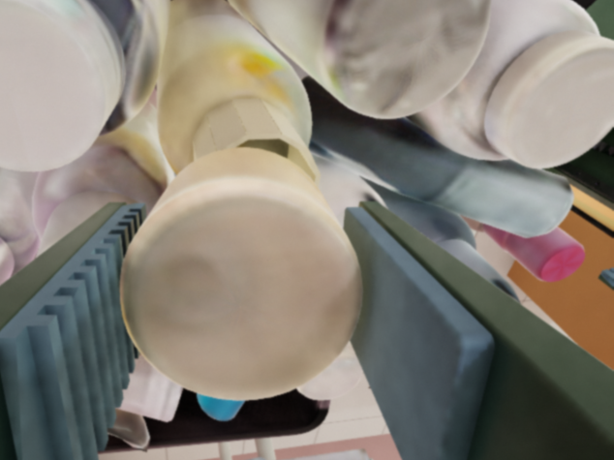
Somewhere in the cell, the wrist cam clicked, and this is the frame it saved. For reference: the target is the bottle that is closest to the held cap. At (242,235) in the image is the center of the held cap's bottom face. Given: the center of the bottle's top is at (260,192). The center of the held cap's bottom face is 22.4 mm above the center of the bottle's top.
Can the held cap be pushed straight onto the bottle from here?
No. Swing the held cap's back end 4° right and 17° away from the camera, pivoting on its leading end. Shift the held cap 7.7 mm right and 4.4 mm away from the camera. Then slide it straight on.
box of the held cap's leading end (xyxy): [155, 147, 330, 311]
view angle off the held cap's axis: 20°
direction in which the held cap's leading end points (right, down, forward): [-0.01, -0.36, 0.93]
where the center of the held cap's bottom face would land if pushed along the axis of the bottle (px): (229,188)
